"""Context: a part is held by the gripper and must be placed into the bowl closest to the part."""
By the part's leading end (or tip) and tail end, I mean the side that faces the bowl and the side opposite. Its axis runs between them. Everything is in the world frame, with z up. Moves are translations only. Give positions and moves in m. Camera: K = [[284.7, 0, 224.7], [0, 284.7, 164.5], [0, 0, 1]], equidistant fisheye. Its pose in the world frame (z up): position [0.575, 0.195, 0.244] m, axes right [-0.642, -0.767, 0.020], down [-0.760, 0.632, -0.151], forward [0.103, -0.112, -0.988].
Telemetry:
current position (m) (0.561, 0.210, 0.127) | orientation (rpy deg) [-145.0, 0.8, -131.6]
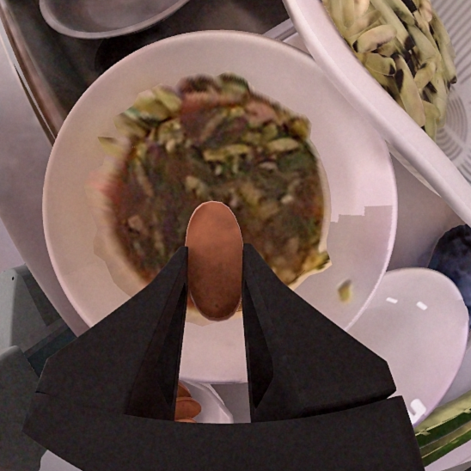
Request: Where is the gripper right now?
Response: (0.561, 0.210, 0.127)
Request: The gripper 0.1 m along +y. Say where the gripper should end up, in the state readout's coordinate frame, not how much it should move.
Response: (0.561, 0.310, 0.127)
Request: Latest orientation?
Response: [-145.0, 0.8, -131.6]
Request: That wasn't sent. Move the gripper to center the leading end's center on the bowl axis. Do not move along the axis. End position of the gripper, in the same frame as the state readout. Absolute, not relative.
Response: (0.579, 0.193, 0.127)
